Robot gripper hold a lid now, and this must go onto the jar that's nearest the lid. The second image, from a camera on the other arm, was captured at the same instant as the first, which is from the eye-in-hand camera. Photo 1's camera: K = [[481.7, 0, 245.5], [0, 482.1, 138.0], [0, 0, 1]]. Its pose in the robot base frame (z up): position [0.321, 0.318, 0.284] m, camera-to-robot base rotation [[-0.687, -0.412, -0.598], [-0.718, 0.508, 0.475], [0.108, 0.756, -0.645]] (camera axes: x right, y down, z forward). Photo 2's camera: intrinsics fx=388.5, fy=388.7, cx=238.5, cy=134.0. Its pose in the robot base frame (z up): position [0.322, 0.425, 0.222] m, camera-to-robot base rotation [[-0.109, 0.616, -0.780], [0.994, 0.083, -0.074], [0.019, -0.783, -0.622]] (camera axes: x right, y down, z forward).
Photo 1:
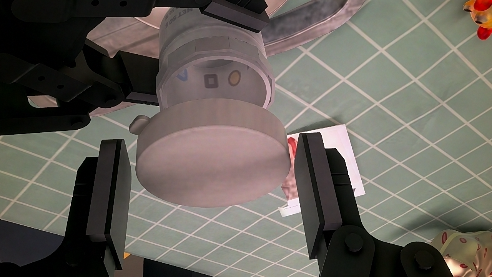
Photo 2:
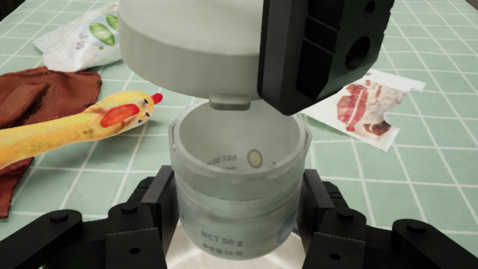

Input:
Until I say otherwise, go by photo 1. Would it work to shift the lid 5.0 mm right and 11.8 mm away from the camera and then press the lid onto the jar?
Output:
Not yet. Tilt the lid's tail end 6° towards the camera, pivoting on its leading end. Then make that move, and push it straight on.
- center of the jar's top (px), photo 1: (217, 98)
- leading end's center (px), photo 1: (208, 143)
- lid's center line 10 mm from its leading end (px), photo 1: (209, 167)
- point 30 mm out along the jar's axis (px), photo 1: (222, 154)
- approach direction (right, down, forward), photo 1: [-0.11, -0.76, 0.65]
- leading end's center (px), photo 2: (221, 53)
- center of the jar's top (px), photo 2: (239, 128)
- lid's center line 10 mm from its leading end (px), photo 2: (224, 17)
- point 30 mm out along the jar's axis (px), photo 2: (242, 49)
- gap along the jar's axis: 34.2 mm
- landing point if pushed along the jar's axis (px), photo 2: (222, 149)
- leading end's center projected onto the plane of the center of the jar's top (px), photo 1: (203, 78)
